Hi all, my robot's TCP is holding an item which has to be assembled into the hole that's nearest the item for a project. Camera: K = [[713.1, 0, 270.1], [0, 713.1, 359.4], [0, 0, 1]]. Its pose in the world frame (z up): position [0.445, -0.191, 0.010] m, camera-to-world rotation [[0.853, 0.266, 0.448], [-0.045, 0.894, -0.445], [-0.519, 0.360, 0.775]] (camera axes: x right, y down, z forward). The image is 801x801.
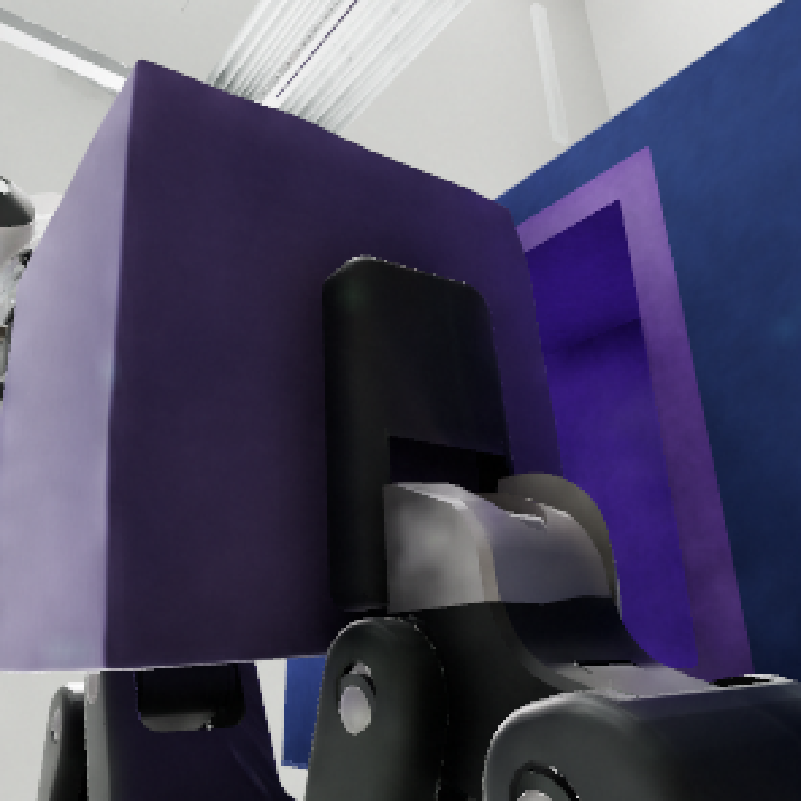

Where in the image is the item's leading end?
(411, 447)
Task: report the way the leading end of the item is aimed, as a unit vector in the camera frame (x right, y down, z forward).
[0.86, 0.15, 0.49]
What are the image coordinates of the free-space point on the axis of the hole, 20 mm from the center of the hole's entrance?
(380, 428)
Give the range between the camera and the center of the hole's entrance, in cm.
11.9 cm
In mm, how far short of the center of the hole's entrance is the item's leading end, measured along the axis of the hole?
5 mm
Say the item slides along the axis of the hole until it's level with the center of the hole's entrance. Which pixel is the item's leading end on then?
(433, 454)
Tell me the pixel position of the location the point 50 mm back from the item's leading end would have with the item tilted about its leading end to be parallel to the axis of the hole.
(133, 371)
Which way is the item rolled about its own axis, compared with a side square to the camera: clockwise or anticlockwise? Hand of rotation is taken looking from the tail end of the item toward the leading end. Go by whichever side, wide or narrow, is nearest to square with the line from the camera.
anticlockwise
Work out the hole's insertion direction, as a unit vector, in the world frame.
[1.00, 0.00, 0.00]
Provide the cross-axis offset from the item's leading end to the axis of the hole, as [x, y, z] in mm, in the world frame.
[0.0, 3.2, -10.0]
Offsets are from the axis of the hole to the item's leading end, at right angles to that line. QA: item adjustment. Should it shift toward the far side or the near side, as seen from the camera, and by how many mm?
Near side, 10 mm
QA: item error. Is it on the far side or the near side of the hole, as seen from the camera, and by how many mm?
Far side, 10 mm
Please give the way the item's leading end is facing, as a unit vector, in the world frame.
[0.99, -0.12, -0.01]
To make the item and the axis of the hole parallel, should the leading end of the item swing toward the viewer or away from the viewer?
toward
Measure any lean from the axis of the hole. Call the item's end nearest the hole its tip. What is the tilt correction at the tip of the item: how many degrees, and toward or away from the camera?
3° toward the camera
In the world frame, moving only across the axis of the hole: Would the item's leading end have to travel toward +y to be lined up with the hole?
yes
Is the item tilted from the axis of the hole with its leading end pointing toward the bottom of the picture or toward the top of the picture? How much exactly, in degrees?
up, 6°
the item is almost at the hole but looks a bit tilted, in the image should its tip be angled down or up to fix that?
its tip should be angled down.
